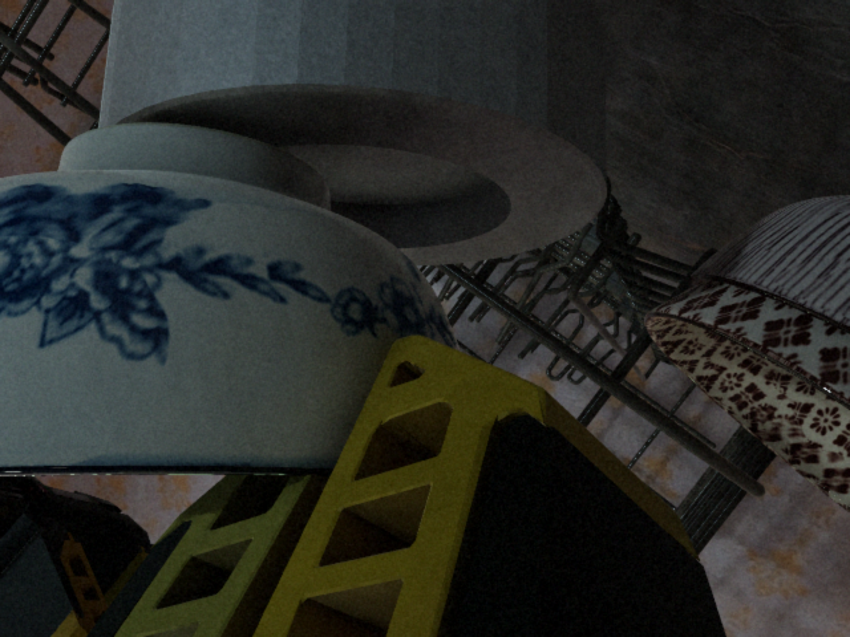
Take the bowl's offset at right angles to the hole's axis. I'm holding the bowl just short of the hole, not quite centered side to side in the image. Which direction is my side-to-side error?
Leftward.
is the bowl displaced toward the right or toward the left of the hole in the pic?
toward the left
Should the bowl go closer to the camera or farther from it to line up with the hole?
Farther
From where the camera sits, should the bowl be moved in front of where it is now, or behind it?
behind
